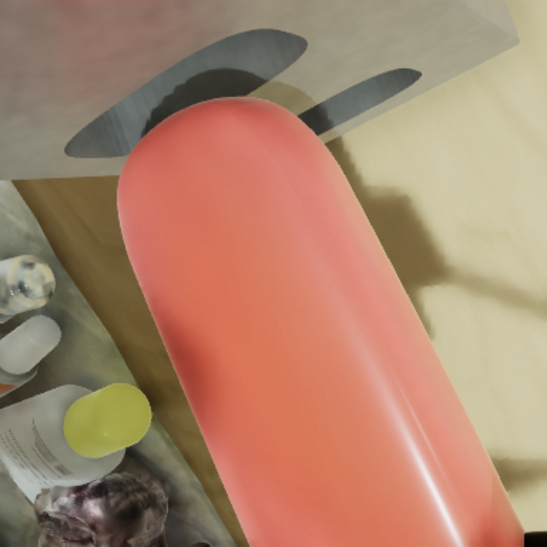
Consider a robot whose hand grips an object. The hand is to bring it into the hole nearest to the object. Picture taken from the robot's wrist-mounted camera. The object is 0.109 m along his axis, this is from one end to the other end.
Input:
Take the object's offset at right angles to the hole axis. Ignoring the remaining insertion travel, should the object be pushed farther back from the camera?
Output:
Yes.
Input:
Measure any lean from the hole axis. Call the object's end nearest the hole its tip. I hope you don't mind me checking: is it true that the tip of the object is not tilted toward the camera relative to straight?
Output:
No
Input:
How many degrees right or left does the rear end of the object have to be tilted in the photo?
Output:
5° left.
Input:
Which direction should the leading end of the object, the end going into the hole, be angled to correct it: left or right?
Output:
right
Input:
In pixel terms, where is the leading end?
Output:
(183,114)
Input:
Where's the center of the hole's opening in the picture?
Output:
(181,102)
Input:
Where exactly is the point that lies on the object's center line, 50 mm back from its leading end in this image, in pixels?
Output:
(331,435)
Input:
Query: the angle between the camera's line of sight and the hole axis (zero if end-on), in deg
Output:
71 degrees
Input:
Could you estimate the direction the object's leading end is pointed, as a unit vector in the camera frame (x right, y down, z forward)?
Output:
[-0.41, -0.91, -0.09]
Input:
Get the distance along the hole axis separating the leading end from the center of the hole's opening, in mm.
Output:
3.0 mm
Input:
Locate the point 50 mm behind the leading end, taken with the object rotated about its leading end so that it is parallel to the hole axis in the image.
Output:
(308,455)
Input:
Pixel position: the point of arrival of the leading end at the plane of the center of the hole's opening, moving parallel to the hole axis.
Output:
(176,94)
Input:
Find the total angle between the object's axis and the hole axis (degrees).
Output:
7 degrees
